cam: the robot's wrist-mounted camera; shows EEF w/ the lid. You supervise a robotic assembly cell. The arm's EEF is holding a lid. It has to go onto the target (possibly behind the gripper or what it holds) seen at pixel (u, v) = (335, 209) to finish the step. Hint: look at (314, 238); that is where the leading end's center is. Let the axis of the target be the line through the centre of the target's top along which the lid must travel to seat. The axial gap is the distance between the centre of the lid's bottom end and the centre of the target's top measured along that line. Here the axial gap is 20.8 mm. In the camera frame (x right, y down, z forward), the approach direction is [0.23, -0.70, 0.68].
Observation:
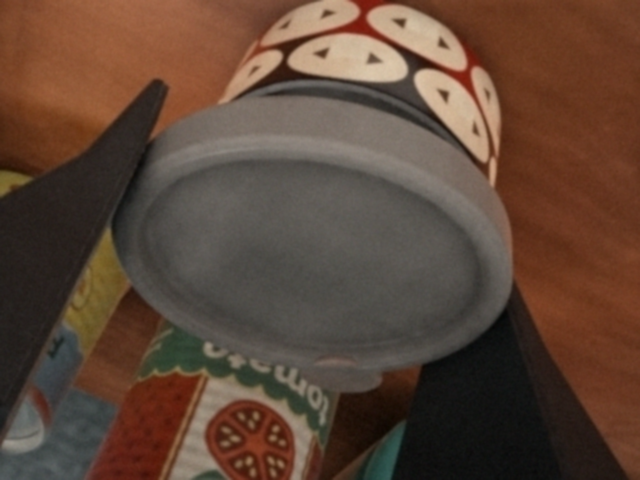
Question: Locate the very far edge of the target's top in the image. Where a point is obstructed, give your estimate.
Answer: (305, 298)
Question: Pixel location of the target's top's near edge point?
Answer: (376, 87)
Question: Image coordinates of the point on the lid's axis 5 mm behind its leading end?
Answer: (310, 261)
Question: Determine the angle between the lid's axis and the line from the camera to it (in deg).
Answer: 54°
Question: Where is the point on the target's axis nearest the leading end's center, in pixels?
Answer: (311, 283)
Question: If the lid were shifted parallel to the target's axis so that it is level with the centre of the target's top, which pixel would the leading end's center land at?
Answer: (339, 163)
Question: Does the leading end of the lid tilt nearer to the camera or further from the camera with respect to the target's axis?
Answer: Nearer
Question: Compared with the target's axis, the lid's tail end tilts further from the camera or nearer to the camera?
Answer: Further
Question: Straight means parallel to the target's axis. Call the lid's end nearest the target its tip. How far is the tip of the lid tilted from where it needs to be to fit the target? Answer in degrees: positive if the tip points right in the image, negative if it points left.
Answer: -7°
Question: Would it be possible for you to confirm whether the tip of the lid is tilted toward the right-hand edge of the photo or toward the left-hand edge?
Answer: It is tilted toward the left-hand edge.
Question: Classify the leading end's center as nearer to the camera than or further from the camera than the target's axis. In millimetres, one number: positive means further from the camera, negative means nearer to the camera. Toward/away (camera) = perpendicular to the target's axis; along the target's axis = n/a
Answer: -12
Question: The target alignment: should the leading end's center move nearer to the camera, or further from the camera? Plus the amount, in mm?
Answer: Further, 12 mm
